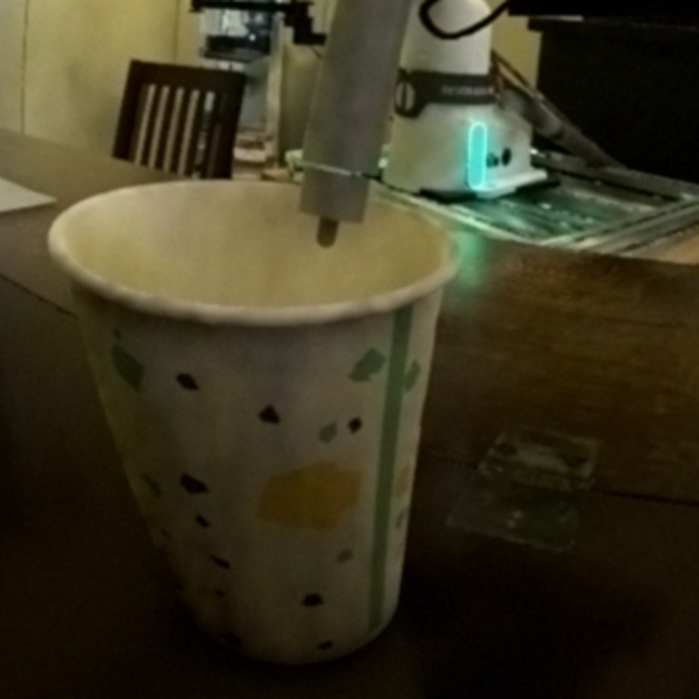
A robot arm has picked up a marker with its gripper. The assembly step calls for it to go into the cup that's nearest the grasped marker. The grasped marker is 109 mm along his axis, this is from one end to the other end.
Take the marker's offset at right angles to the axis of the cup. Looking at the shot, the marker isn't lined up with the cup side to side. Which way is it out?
Right

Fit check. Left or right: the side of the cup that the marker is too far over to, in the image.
Right
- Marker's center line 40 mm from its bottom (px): [361, 54]

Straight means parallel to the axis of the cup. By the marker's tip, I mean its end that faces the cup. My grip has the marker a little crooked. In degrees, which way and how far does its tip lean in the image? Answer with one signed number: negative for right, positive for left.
9°

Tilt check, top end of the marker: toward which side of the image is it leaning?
Right

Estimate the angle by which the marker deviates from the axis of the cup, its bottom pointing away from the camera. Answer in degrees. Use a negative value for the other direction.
-11

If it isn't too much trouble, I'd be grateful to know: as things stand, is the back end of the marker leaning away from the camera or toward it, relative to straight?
Away

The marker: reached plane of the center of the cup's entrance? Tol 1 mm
Yes

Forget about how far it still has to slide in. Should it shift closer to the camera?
No
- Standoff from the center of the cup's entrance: 0.1 mm
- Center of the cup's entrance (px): [255, 230]
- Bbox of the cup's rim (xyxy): [63, 185, 447, 307]
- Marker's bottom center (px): [324, 248]
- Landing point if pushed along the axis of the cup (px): [324, 248]
